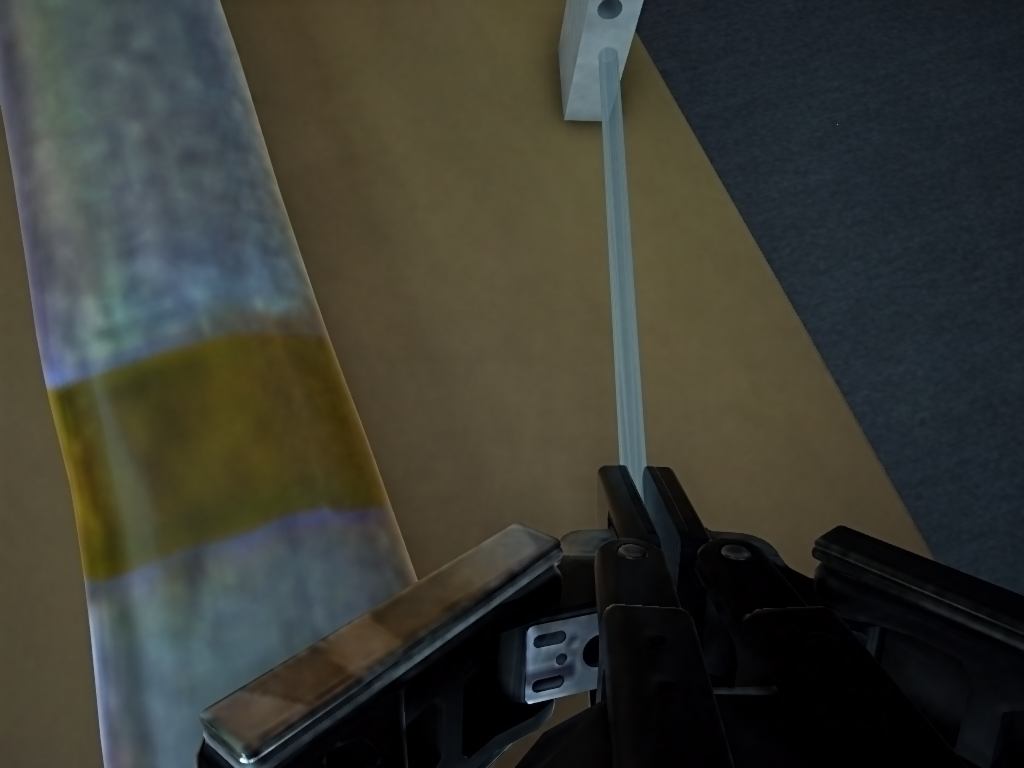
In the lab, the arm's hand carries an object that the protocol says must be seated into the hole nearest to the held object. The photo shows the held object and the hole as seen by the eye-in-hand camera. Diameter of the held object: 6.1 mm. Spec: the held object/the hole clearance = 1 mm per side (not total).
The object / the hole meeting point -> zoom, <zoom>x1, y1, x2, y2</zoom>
<zoom>510, 0, 700, 190</zoom>
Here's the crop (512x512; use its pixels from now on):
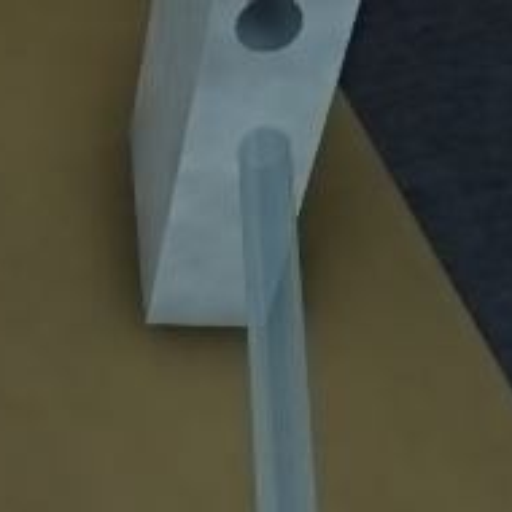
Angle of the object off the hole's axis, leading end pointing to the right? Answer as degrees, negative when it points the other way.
2
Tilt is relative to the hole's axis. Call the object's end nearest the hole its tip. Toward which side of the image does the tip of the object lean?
Right
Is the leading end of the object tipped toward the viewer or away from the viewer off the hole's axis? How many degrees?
Away, 5°
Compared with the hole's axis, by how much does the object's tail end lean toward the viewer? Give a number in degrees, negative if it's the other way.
5
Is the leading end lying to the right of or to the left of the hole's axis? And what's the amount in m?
Left, 0.0021 m
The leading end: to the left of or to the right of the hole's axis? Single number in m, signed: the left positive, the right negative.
0.0021
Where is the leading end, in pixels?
(264, 147)
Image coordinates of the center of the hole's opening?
(269, 24)
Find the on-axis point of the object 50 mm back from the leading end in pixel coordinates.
(284, 478)
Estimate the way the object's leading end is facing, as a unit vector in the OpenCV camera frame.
[0.01, -0.90, 0.43]
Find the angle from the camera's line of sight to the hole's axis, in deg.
43°
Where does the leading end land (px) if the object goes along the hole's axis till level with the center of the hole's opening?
(252, 27)
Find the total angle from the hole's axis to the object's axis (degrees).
6°
